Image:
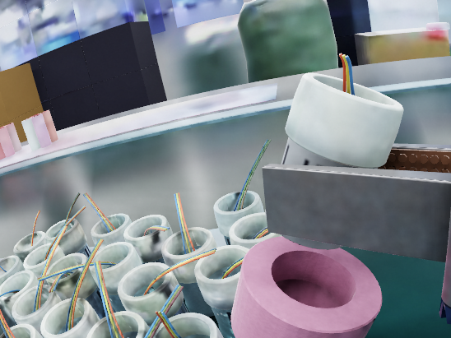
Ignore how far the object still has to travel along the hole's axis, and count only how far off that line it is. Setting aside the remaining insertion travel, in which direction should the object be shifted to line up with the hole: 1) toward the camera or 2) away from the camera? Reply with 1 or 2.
1
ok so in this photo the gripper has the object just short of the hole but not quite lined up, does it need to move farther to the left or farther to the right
farther to the right
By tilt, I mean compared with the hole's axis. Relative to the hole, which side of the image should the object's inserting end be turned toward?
Right
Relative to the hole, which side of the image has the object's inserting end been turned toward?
Left
